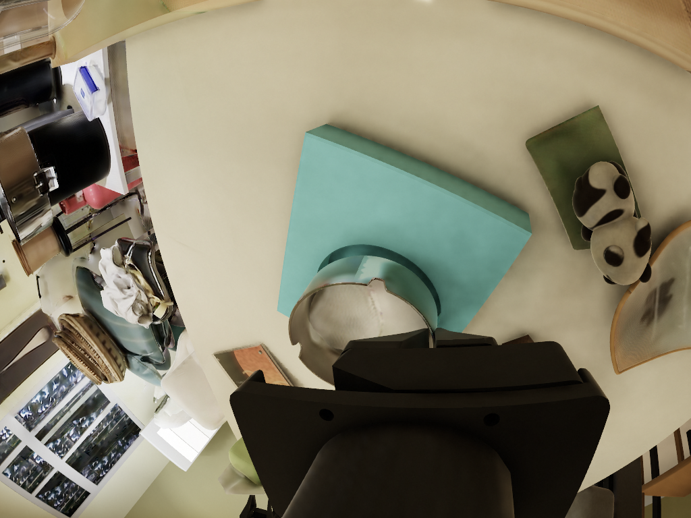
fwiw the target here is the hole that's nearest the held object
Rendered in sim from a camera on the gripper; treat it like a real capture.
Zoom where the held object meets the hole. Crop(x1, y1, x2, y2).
crop(280, 210, 490, 420)
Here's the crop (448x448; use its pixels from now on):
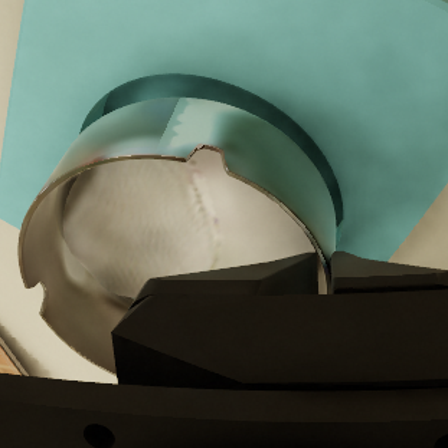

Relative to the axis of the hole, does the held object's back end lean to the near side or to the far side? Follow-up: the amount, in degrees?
Near side, 10 degrees

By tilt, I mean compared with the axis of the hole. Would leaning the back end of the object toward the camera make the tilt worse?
Yes
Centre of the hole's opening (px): (202, 198)
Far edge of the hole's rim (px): (160, 274)
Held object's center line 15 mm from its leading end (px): (181, 255)
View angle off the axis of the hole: 45 degrees
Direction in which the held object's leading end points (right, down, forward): [0.25, -0.45, 0.86]
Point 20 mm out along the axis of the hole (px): (177, 242)
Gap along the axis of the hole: 10.2 mm
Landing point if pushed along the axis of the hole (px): (204, 200)
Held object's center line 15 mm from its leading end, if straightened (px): (172, 257)
